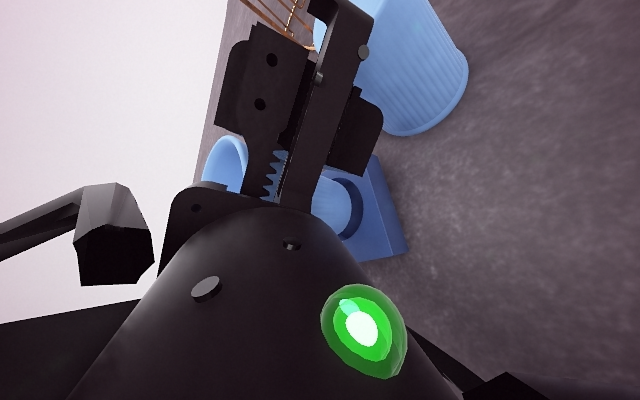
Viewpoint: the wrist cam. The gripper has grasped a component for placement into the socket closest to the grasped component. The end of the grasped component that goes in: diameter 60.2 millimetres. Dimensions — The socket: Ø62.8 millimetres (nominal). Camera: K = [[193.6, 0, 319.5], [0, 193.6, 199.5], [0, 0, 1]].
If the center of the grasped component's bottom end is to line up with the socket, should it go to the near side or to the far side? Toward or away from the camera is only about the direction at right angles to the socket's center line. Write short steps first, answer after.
Leading end at [329, 208], socket at [335, 209]
Gap along the axis ≈ 4.1 mm
Pushed straight in, it lands at [332, 208]
Its miss has a component of 3.8 px to the far side
Scale that way ≈ 0.76 px/mm
Offset = 3.8 / 0.76 = 5.0 mm
Final answer: near side
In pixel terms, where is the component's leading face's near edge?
[352, 210]
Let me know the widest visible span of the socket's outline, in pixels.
64 px
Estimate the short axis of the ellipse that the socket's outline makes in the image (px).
49 px
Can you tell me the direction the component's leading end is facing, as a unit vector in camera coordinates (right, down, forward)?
[0.70, 0.08, 0.71]
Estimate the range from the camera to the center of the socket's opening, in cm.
19.2 cm
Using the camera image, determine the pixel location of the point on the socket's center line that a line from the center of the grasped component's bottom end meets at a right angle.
[333, 208]
